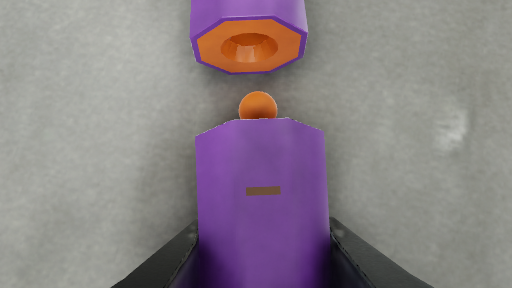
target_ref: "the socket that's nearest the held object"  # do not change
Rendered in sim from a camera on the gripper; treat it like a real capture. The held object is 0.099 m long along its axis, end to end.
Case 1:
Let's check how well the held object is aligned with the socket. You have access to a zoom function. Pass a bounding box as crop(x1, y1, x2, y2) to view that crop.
crop(160, 0, 400, 240)
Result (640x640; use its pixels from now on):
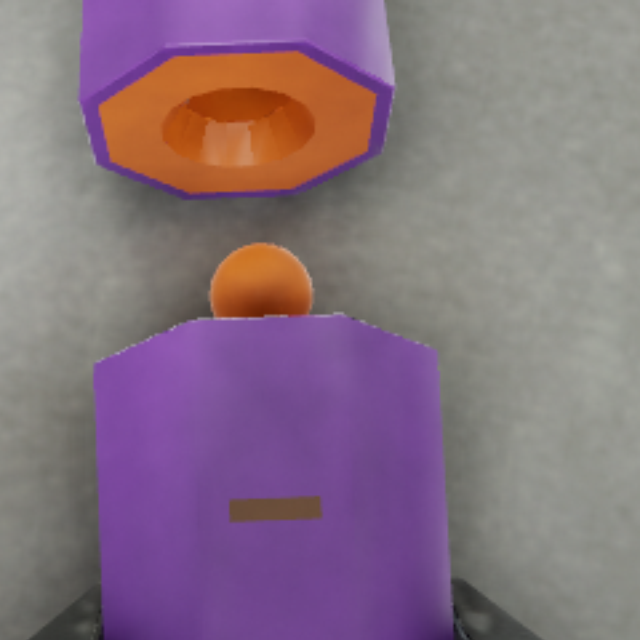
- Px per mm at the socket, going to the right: 8.9
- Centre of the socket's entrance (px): (238,128)

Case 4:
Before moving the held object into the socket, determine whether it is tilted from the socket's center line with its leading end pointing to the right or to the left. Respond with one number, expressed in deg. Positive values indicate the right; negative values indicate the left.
0
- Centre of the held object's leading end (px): (259,249)
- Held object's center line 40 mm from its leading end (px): (276,620)
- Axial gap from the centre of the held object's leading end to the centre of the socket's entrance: 15.2 mm

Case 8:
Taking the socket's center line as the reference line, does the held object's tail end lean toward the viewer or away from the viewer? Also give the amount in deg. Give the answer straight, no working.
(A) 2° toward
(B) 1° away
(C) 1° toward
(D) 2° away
A

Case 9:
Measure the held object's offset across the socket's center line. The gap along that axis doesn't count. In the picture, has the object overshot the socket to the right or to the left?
It has overshot to the right.

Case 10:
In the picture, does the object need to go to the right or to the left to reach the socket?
It needs to go to the left.
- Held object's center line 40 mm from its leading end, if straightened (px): (277,622)
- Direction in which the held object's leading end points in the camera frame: [-0.04, -0.94, 0.34]

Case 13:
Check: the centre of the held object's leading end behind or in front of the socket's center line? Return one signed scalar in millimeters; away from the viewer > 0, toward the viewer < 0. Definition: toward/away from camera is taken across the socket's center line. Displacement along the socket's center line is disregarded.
-0.7

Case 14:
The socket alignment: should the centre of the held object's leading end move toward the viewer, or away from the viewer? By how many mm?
Away, 0.7 mm
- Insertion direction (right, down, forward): [-0.05, -0.95, 0.31]
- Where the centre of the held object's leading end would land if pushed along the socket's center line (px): (253,124)
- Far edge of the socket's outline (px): (240,163)
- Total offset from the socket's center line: 1.8 mm
